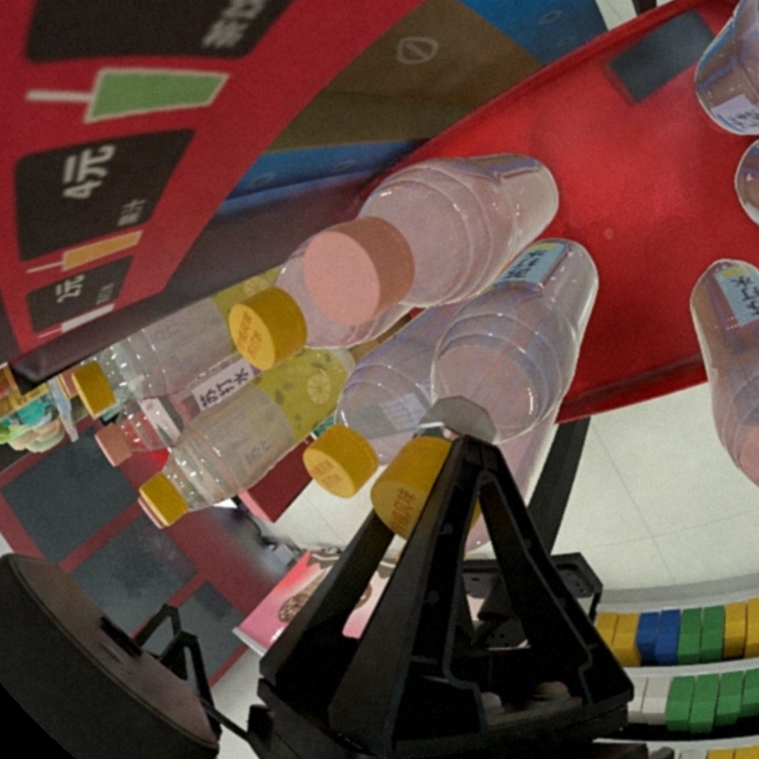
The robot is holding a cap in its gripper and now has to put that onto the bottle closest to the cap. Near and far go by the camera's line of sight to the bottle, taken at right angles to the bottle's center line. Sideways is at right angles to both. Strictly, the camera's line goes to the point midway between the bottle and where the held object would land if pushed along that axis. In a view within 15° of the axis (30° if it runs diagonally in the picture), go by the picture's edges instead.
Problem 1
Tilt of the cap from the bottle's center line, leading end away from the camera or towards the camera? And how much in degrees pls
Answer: 1° away
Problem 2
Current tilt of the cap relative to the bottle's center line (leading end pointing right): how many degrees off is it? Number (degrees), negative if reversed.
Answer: 1
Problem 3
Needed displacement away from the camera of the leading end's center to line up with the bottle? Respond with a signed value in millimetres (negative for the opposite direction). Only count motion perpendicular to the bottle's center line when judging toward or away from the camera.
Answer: 3.5
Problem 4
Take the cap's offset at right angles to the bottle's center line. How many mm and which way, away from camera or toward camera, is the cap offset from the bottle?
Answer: 3.5 mm toward the camera.
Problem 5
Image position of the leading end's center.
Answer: (444, 476)
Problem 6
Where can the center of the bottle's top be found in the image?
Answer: (444, 452)
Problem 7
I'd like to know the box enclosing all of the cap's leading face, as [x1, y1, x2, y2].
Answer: [400, 436, 492, 511]
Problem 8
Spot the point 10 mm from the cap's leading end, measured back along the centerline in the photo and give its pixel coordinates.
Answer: (428, 498)
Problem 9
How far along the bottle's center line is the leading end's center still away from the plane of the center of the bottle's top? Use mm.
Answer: 11.1 mm
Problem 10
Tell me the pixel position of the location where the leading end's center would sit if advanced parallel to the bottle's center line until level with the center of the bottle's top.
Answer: (459, 453)
